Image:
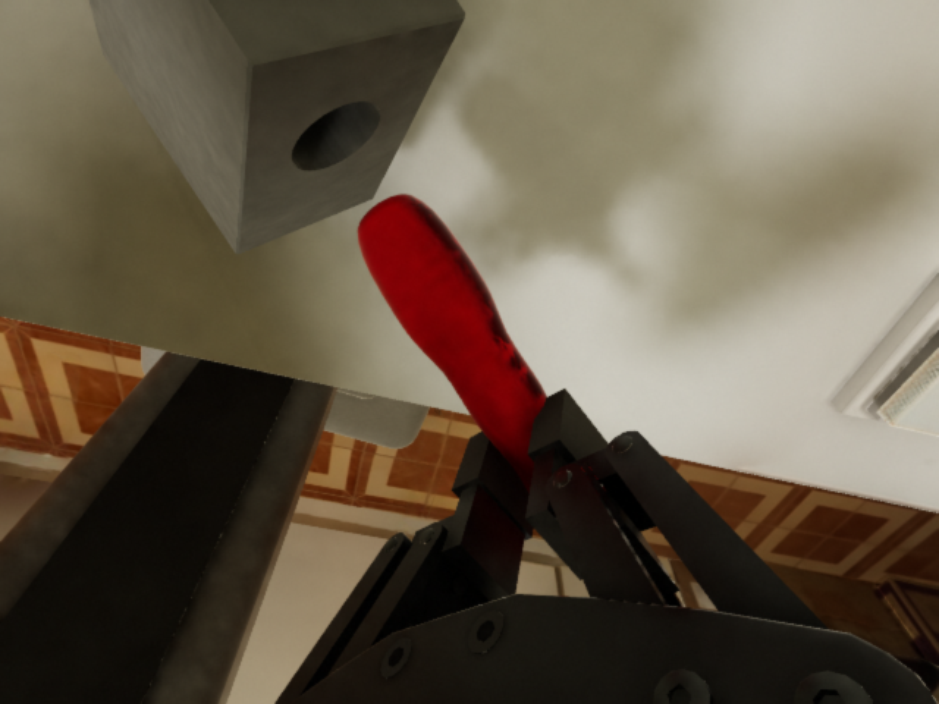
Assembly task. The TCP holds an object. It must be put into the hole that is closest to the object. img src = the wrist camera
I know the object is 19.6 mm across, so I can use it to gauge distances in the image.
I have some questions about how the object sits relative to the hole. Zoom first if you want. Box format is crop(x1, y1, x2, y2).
crop(120, 0, 670, 550)
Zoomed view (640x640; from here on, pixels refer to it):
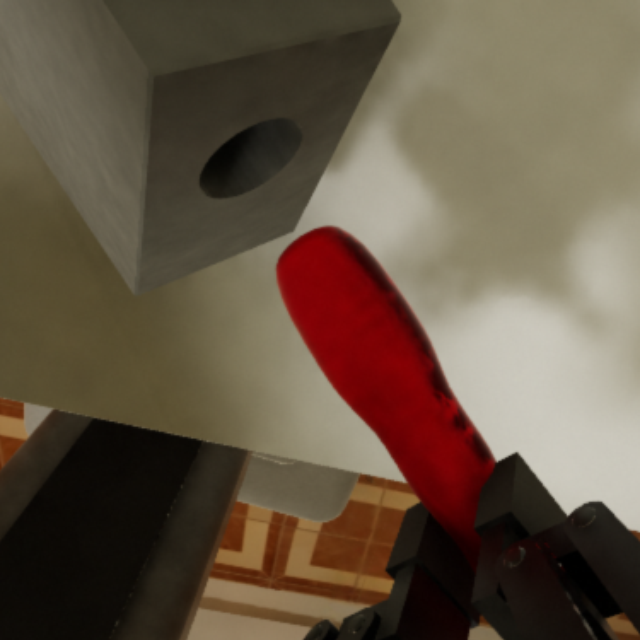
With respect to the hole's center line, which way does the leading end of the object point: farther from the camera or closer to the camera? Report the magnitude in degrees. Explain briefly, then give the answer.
Leading end at (302, 240)
50 mm back along its center line: (454, 473)
If it were straight, that would be at (455, 474)
The difference has a component of 1.1 px farther from the camera
At about 0.91 px/mm, that's 1.1 / 0.91 = 1.2 mm
Its tail end leans asin(1.2 / 50) = 1° that way, so its leading end points closer to the camera
=> Closer, 1°
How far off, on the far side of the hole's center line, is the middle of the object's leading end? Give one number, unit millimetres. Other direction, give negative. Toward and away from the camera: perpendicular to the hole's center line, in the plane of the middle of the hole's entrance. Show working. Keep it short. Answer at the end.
Leading end at (302, 240), hole at (252, 160)
Gap along the axis ≈ 15.2 mm
Pushed straight in, it lands at (254, 167)
Its miss has a component of 7.2 px farther from the camera
Scale that way ≈ 2.66 px/mm
Offset = 7.2 / 2.66 = 2.7 mm
=> 2.7
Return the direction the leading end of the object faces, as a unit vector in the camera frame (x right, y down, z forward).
[-0.55, -0.84, -0.05]
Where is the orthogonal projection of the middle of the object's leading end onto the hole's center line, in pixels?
(300, 235)
